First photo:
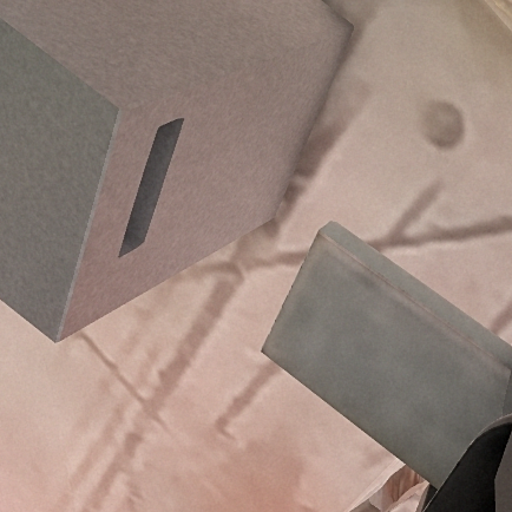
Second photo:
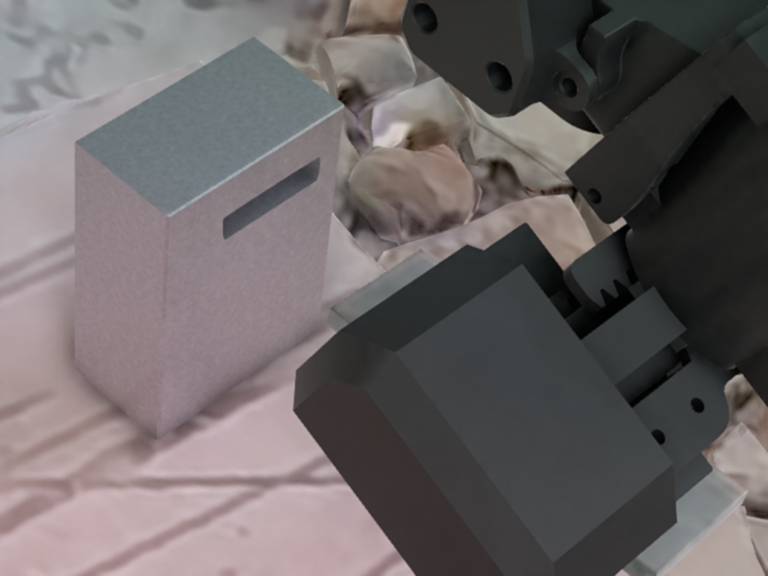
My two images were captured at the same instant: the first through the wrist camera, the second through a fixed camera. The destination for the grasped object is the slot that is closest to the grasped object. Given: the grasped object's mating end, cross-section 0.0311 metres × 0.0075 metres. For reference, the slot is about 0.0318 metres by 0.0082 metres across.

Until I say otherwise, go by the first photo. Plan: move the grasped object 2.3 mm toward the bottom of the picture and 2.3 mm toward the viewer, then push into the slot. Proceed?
Not yet. Roll the grasped object 3° anticlockwise, as seen from its back end. Then make that move, and slide it straight in.
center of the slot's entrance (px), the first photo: (149, 190)
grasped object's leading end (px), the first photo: (294, 286)
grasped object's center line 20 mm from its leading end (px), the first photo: (377, 347)
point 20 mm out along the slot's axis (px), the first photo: (230, 251)
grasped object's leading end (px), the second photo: (373, 286)
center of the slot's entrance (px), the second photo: (271, 198)
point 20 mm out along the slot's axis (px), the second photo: (331, 245)
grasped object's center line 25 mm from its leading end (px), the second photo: (452, 348)
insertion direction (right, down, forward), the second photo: [-0.71, -0.56, 0.42]
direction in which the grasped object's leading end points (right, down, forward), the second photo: [-0.72, -0.56, 0.40]
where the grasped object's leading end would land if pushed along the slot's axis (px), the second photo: (272, 207)
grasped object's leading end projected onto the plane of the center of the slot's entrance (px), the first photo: (161, 183)
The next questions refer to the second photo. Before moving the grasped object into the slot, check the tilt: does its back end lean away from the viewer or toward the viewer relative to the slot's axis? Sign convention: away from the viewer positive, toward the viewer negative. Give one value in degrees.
+1
